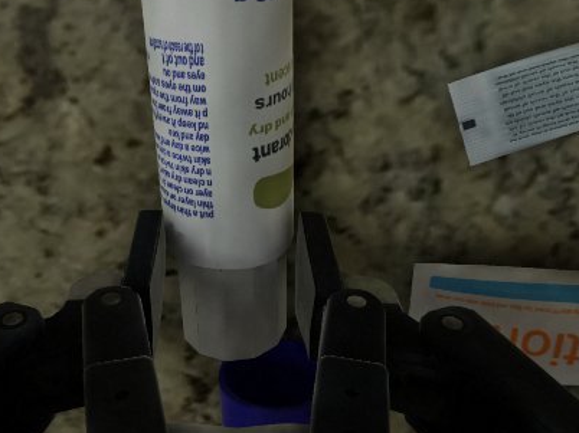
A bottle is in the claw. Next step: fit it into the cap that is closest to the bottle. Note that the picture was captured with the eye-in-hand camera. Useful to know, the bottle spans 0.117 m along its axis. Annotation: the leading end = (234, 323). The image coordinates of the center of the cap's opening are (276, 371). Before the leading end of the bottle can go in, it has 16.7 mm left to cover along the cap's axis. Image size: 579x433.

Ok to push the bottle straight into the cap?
No. Tilt the bottle's tail end 7.4° away from the camera, pivoting on its leading end. Move the bottle 13 mm right and 2 mm toward the camera. Then push it straight in.
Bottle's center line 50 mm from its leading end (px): (227, 182)
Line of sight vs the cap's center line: 52.6°
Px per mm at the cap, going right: 3.1
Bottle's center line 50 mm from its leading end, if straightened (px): (228, 173)
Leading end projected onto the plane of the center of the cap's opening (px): (235, 368)
